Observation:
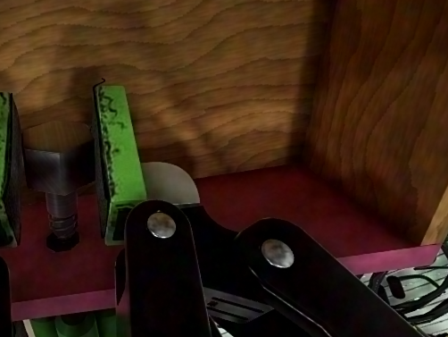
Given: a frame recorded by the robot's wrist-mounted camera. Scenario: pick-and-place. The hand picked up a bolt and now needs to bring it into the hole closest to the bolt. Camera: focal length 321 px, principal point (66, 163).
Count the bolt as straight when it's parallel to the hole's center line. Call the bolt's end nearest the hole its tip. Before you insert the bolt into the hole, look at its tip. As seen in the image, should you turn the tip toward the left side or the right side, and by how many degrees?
The right side, 6 degrees

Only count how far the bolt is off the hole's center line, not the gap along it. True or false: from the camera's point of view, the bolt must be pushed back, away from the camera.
True

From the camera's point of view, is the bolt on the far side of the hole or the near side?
The near side

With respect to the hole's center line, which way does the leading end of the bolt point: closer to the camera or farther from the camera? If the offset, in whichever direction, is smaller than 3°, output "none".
none

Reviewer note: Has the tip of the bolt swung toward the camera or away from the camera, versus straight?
The tip has swung 2° away from the camera.

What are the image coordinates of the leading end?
(64, 234)

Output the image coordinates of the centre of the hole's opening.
(62, 237)

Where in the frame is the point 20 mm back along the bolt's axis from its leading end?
(60, 184)

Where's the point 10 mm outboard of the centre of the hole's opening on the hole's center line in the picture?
(57, 214)

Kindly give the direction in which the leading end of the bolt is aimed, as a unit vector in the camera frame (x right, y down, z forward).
[0.06, 0.87, 0.48]

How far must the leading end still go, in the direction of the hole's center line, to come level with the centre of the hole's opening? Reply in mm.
2 mm

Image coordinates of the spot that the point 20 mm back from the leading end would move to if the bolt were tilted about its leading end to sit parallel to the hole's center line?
(53, 185)

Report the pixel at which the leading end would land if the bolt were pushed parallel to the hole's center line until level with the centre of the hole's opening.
(65, 240)
